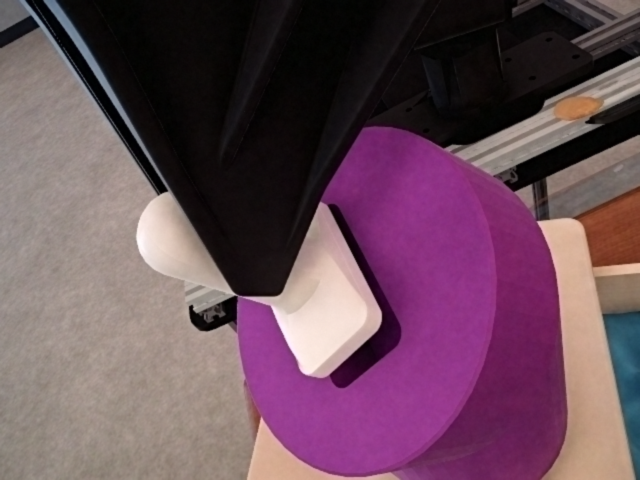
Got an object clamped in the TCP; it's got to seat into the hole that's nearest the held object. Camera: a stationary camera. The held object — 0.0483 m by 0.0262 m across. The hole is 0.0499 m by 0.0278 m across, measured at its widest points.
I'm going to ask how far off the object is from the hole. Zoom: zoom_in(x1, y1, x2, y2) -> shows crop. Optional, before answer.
zoom_in(90, 90, 480, 480)
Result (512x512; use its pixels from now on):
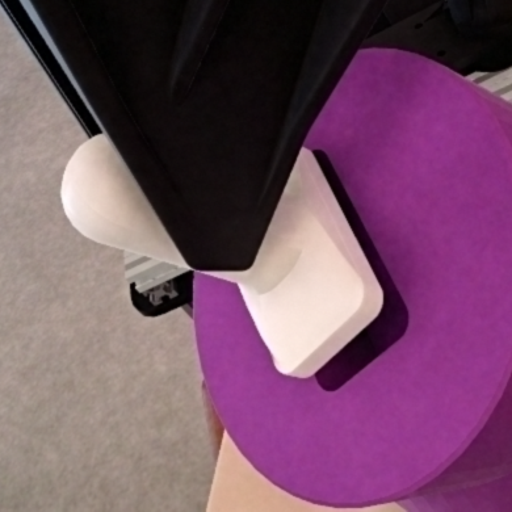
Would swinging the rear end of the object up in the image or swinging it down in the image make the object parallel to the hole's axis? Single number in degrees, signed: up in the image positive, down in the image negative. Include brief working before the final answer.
Leading end at x=306, y=255
50 mm back along its center line: x=92, y=178
If it were straight, that would be at x=88, y=217
The difference has a component of 39.4 px up in the image
At about 6.06 px/mm, that's 39.4 / 6.06 = 6.5 mm
Its rear end leans asin(6.5 / 50) = 7° that way, so its leading end points down in the image
Answer: -7
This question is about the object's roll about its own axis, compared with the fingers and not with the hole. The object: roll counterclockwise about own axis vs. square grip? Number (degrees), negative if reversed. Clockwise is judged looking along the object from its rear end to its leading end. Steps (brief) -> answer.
Across its leading end, its midline runs from x=268, y=293 to x=346, y=214
Square in the fingers, that would run from x=277, y=308 to x=334, y=201
So it's rolled about 22° clockwise
Answer: -22
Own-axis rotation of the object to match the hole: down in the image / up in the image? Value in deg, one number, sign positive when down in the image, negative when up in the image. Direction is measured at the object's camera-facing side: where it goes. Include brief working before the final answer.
Across its leading end, its midline runs from x=268, y=293 to x=346, y=214
Matched to the hole, that would run from x=267, y=290 to x=347, y=217
So it's rolled about 4° up in the image
Answer: 4
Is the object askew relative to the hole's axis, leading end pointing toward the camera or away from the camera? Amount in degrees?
2 deg toward
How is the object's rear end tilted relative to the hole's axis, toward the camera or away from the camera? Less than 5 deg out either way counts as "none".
none
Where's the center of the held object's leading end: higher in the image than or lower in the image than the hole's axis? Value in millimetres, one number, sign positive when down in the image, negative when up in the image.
-1.1
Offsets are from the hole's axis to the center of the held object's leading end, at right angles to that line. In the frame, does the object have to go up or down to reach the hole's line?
It has to go down in the frame.
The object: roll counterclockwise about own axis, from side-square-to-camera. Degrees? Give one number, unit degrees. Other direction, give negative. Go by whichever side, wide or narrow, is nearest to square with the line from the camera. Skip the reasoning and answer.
-35
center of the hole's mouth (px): x=322, y=263
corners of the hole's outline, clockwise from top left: x=319, y=141, x=416, y=325, x=324, y=400, x=251, y=217
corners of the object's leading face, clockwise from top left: x=309, y=143, x=392, y=305, x=302, y=387, x=242, y=218
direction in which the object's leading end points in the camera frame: [0.72, 0.31, 0.62]
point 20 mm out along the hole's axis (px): x=251, y=251
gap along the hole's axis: 5.3 mm
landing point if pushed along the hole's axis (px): x=323, y=258
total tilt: 8 deg
